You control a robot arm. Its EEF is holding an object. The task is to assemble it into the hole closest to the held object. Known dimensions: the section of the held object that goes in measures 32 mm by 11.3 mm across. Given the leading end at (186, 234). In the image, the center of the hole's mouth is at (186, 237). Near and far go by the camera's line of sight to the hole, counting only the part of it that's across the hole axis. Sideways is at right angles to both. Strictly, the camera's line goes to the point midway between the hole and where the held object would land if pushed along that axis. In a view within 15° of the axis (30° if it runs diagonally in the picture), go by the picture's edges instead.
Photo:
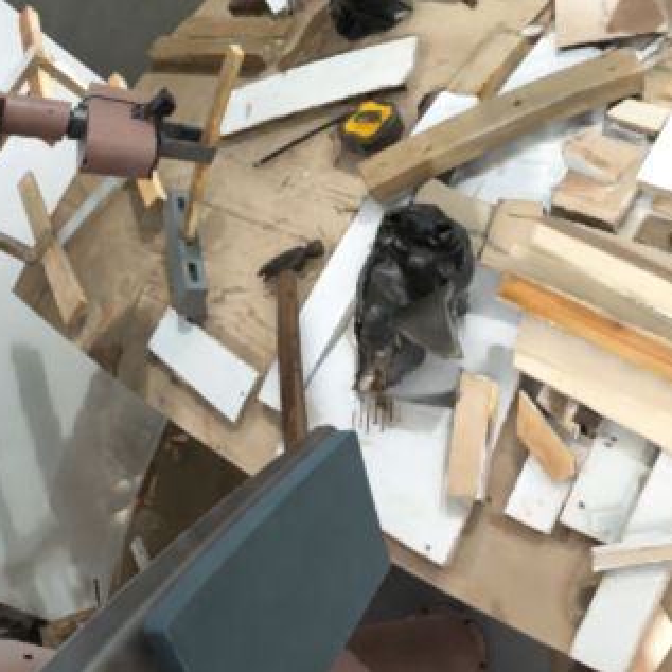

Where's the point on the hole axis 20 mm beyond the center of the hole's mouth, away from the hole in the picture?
(191, 225)

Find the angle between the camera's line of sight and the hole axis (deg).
49°

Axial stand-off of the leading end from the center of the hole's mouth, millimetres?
Can't tell exactly at this size: roughly 0 to 55 mm. A closer look would help.

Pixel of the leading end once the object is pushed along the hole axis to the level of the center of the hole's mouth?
(185, 237)

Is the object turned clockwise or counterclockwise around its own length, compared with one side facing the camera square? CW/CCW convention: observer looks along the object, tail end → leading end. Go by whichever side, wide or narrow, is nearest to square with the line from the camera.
Counterclockwise

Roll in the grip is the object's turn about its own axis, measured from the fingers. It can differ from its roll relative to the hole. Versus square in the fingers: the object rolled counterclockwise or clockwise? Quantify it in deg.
Hard to tell from this view: somewhere between 19° clockwise and 11° counterclockwise. I'd look again from closer, or from another side.

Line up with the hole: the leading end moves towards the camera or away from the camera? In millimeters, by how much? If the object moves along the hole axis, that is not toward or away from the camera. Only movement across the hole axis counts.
Hard to tell from this view: probably between 4 mm towards and 14 mm away. A closer look or another angle would help.

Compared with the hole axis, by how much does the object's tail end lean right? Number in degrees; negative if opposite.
-8

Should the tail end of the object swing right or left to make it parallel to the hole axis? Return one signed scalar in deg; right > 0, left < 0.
8

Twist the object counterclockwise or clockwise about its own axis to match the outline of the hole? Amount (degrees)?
Unclear from this view: somewhere between 31° clockwise and 0°. A closer look or another angle would help.
